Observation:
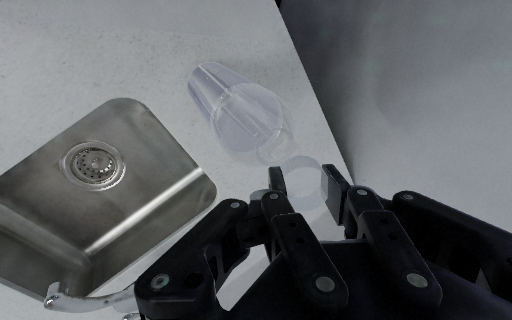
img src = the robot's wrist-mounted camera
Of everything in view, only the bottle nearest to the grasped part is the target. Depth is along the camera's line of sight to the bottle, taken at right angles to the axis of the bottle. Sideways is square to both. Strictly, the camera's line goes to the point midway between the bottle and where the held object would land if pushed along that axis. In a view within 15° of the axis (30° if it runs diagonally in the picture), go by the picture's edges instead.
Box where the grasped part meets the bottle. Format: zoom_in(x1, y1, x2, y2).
zoom_in(200, 90, 340, 230)
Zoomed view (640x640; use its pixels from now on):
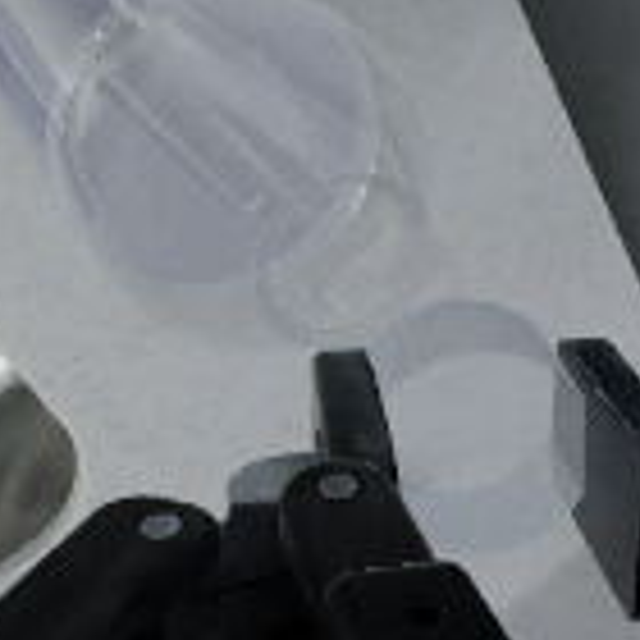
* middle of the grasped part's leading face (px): x=456, y=398
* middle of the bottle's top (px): x=348, y=266
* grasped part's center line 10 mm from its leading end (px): x=469, y=431
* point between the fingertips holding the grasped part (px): x=455, y=401
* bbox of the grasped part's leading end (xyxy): [350, 298, 562, 490]
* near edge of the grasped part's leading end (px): x=389, y=325
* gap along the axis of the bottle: 44.1 mm
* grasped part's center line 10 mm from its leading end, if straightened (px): x=492, y=433
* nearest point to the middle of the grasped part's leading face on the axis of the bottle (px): x=475, y=387
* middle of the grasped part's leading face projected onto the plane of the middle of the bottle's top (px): x=332, y=275
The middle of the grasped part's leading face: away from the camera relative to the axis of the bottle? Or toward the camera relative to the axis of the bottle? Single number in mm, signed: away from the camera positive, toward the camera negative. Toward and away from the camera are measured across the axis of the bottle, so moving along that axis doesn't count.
-1.1
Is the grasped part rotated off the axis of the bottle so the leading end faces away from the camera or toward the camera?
away
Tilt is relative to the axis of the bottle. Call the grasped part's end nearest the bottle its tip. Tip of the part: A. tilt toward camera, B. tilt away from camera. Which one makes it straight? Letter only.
A
